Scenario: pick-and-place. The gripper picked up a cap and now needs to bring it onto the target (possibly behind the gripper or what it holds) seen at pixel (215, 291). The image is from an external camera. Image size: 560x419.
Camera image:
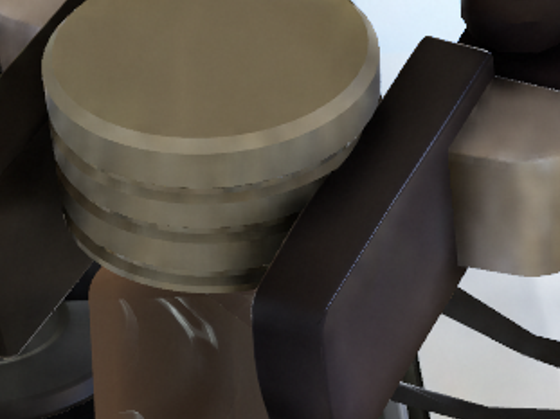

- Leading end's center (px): (224, 193)
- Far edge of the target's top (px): (214, 229)
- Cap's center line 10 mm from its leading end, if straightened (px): (222, 99)
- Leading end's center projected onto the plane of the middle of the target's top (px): (226, 301)
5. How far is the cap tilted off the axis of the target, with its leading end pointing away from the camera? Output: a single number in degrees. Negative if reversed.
8
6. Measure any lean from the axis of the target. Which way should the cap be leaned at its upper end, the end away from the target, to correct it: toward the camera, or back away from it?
Back away from it
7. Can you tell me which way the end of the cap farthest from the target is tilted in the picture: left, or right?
Left
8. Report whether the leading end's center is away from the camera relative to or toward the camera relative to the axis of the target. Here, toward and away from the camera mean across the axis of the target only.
Toward
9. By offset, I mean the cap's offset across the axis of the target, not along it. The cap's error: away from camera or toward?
Toward the camera.
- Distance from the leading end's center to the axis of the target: 2.2 mm
